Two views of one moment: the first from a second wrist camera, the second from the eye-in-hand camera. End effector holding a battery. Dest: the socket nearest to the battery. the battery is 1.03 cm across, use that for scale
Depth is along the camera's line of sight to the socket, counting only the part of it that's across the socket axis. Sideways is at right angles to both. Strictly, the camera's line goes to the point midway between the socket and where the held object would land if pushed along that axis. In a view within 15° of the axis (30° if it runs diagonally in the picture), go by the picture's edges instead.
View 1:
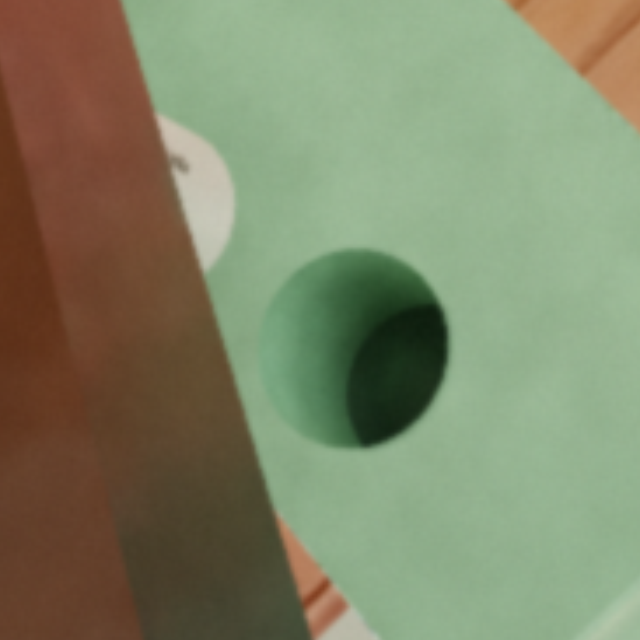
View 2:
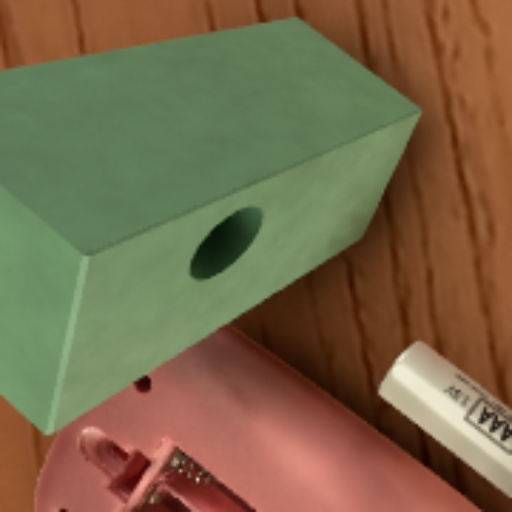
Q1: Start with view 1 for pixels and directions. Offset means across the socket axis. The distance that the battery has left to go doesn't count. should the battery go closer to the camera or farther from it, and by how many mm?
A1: closer to the camera, 3 mm
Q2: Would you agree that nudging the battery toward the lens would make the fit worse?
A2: No
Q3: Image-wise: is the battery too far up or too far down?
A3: Too far up
